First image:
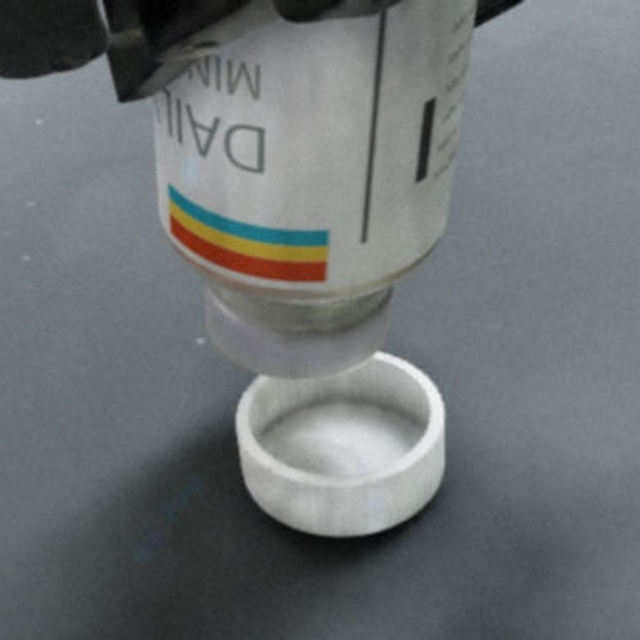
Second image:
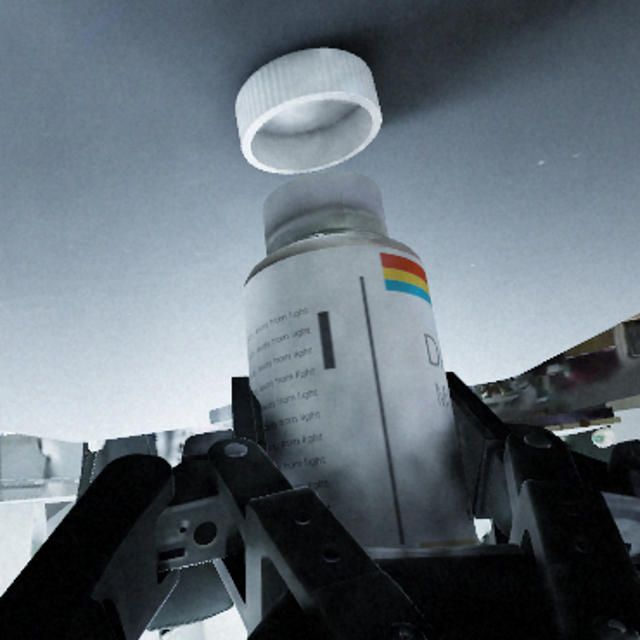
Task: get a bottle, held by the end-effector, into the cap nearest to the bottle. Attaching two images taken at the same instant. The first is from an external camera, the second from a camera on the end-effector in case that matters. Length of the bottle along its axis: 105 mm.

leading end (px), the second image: (321, 206)
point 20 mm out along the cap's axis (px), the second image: (323, 201)
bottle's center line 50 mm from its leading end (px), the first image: (306, 83)
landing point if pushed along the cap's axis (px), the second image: (312, 158)
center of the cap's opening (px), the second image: (310, 138)
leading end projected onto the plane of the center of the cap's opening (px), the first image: (302, 381)
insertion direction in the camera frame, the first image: [0.14, 0.79, 0.60]
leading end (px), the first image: (296, 318)
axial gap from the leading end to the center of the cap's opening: 16 mm

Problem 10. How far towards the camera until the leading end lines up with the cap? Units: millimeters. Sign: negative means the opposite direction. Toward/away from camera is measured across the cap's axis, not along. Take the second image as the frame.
12

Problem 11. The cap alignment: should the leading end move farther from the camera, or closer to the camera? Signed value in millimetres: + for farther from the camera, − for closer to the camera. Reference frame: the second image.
-12

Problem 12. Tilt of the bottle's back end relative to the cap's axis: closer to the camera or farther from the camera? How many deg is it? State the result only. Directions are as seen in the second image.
closer, 6 degrees

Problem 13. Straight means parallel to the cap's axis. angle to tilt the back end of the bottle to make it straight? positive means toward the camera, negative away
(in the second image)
-6°
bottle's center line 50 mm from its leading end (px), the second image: (342, 367)
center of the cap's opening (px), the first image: (338, 411)
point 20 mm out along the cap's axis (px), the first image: (332, 328)
